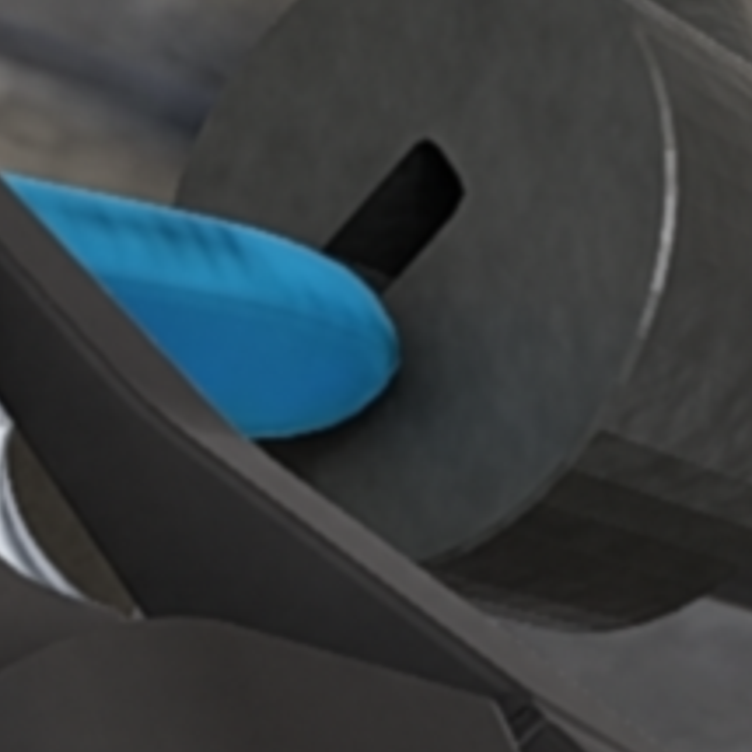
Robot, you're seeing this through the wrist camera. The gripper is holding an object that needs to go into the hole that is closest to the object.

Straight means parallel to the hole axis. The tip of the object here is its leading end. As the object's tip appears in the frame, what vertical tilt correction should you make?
Tip tilted down

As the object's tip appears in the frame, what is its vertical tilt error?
Tip tilted up

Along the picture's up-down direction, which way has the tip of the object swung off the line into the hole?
Upward

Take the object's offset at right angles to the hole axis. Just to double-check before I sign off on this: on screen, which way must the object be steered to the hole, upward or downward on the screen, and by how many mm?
Upward, 12.2 mm

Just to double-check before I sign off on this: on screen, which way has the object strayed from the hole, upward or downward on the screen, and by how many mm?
Downward, 12.2 mm

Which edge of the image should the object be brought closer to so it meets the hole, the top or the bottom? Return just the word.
top

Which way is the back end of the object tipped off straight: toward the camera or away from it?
The back end is tipped toward the camera.

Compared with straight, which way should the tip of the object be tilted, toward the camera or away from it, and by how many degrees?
Toward the camera, 7°

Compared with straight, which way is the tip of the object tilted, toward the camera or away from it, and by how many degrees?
Away from the camera, 7°

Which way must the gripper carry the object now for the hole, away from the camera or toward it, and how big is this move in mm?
Away from the camera, 4.2 mm.

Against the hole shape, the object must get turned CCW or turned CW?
CCW
